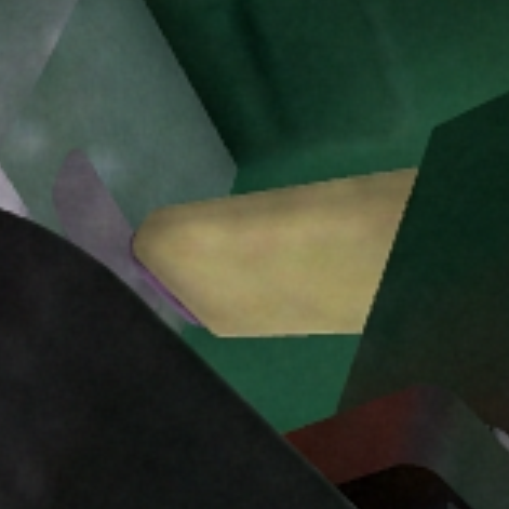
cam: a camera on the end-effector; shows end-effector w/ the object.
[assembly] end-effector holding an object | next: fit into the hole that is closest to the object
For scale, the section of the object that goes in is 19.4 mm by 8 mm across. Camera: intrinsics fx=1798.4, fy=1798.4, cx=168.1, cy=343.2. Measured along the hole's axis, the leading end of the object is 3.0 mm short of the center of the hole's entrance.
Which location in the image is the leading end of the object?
(166, 275)
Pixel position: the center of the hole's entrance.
(108, 244)
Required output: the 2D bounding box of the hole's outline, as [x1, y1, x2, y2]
[53, 148, 159, 337]
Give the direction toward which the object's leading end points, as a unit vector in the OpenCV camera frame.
[-0.55, 0.02, 0.83]
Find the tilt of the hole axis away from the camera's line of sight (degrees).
62 degrees
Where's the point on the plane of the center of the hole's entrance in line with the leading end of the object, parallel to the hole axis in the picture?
(146, 280)
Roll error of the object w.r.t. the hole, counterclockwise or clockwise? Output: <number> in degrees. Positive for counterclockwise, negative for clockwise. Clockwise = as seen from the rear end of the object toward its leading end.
5
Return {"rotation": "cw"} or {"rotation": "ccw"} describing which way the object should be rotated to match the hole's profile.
{"rotation": "cw"}
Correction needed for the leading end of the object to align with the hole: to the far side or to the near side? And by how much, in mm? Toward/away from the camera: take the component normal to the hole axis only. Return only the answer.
Near side, 7 mm
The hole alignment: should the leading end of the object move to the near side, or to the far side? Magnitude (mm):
Near side, 7 mm
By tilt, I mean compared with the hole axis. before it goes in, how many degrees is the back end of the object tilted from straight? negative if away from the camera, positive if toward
+30°
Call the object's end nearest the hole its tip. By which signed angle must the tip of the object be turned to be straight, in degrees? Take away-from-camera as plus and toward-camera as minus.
-30°
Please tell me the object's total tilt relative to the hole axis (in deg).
31 degrees
